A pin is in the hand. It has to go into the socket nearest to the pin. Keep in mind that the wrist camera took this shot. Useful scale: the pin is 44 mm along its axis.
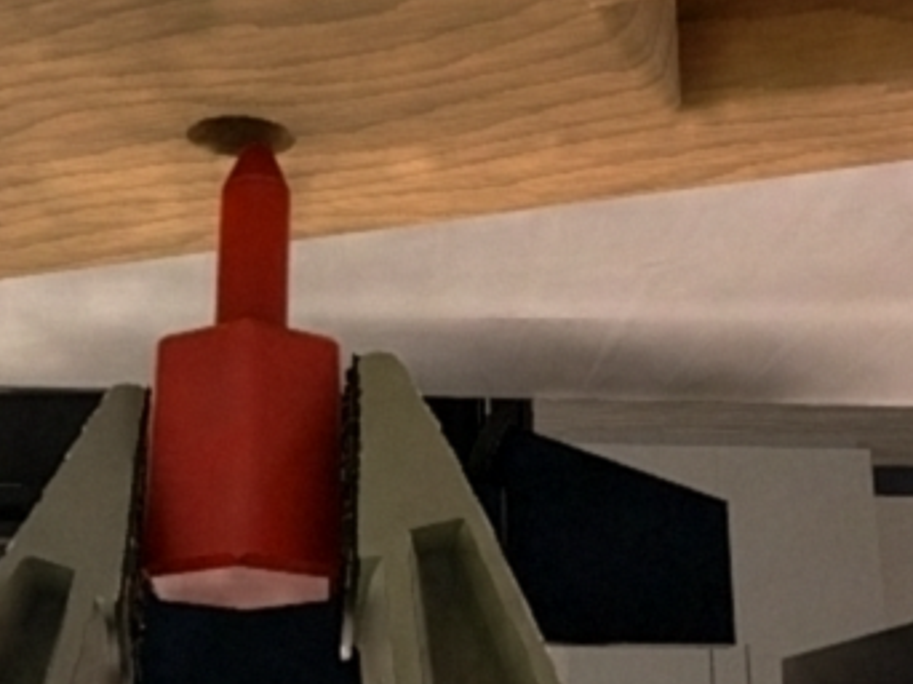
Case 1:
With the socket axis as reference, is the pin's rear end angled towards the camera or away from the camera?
towards
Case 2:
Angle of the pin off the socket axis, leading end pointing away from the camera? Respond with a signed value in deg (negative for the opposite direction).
+7.2
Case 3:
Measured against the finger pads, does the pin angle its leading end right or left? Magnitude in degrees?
0.0 degrees
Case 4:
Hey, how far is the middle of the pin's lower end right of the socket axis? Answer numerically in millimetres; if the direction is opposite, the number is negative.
+2
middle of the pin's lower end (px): [257, 149]
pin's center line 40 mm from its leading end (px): [243, 543]
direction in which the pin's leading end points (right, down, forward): [-0.01, -0.90, 0.44]
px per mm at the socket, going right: 9.9
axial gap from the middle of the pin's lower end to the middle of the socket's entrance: 1 mm
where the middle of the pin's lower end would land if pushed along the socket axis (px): [258, 138]
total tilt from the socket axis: 7.2 degrees
